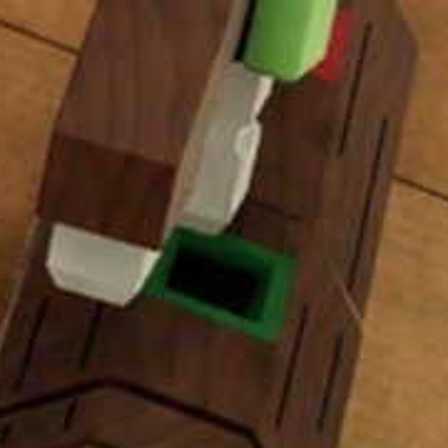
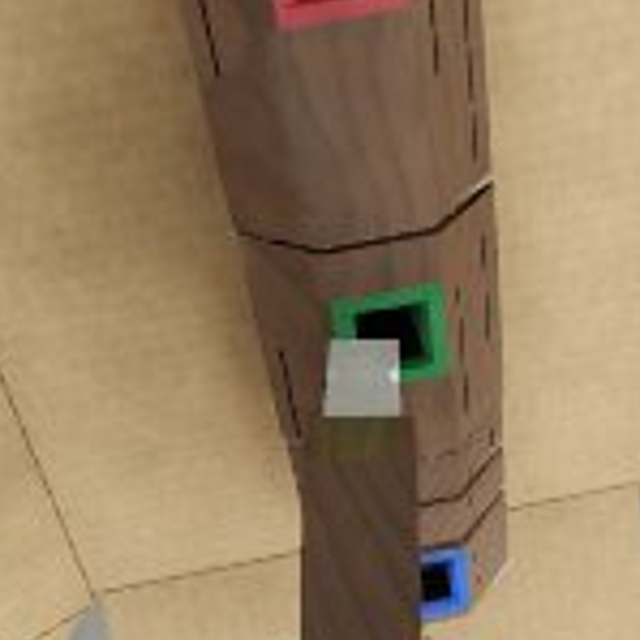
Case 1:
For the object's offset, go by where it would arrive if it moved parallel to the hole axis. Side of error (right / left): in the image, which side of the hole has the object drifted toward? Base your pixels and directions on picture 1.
Left
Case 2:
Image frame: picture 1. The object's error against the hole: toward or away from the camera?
Away
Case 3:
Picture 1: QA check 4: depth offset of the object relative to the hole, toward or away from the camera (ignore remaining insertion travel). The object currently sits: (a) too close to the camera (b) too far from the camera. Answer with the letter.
b
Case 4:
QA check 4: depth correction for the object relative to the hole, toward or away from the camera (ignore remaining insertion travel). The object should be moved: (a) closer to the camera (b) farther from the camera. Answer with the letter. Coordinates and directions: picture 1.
a
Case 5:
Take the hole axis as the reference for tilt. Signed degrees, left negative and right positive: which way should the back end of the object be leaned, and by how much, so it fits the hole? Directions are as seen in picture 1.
+10°
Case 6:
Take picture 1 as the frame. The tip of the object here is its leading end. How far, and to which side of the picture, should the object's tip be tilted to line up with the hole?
10° to the left
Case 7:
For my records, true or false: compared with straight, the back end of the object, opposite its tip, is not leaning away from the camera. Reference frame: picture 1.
False
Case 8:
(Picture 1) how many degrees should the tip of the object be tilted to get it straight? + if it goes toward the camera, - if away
-7°
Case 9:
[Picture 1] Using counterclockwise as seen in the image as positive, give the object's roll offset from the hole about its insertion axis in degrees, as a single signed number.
-6
